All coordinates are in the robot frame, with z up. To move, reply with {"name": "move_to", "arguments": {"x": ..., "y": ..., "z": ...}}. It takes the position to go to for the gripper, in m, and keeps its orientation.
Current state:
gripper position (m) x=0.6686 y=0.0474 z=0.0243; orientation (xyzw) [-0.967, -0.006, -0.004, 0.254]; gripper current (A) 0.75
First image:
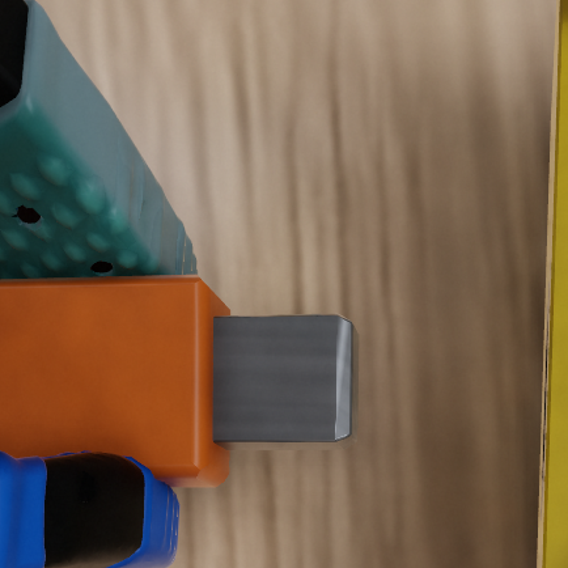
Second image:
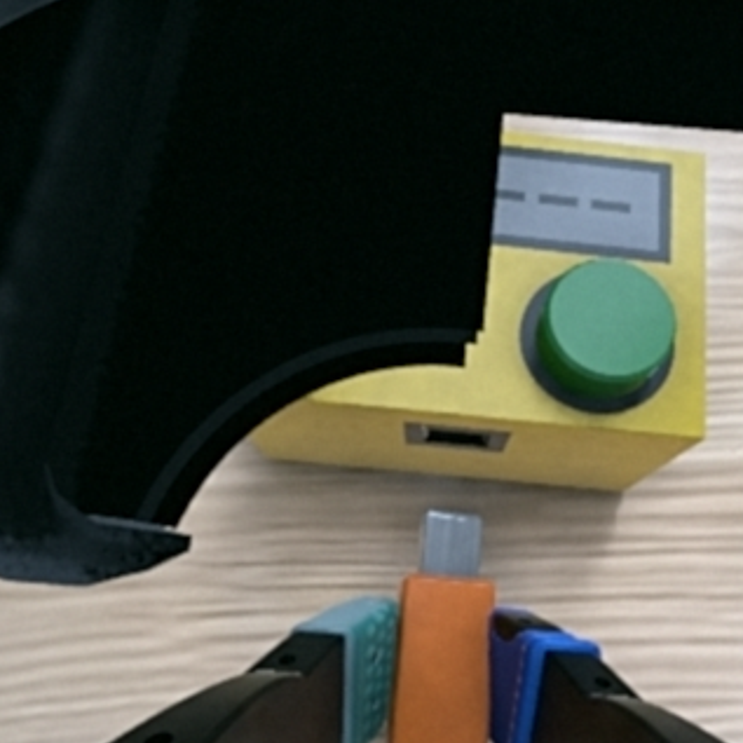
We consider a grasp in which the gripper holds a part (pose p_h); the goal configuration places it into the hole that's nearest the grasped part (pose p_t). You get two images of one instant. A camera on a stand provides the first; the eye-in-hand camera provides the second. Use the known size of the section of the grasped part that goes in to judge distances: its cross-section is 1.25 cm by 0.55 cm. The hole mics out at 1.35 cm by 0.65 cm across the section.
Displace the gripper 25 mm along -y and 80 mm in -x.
{"name": "move_to", "arguments": {"x": 0.5886, "y": 0.0224, "z": 0.0243}}
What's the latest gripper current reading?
0.75 A
